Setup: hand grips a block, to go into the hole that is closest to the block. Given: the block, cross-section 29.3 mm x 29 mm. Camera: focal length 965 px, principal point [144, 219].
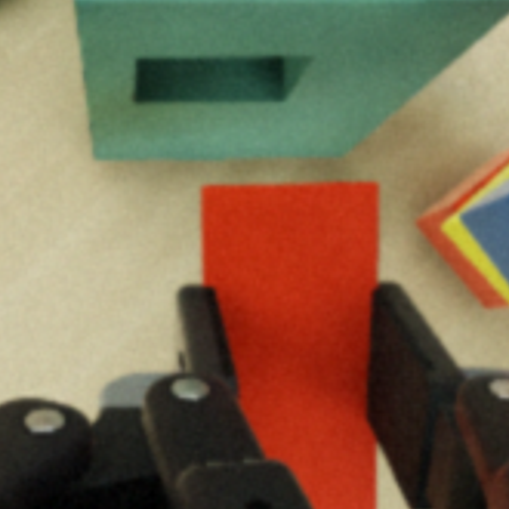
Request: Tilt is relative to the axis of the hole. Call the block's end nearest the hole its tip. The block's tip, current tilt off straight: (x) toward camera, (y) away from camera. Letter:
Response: y

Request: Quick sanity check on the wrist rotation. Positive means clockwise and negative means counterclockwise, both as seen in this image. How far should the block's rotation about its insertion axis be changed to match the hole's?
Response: 5°

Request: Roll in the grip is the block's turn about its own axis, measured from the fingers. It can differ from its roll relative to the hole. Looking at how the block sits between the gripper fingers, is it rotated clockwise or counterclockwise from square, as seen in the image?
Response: Counterclockwise

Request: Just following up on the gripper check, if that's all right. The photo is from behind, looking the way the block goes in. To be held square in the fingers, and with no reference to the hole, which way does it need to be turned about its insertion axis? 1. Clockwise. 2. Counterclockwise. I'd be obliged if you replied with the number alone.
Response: 1

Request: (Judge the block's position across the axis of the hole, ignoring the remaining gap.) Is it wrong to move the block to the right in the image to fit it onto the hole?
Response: Yes

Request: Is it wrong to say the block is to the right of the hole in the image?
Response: No

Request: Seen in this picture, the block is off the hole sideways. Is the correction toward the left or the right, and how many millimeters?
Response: Toward the left, 11.1 mm
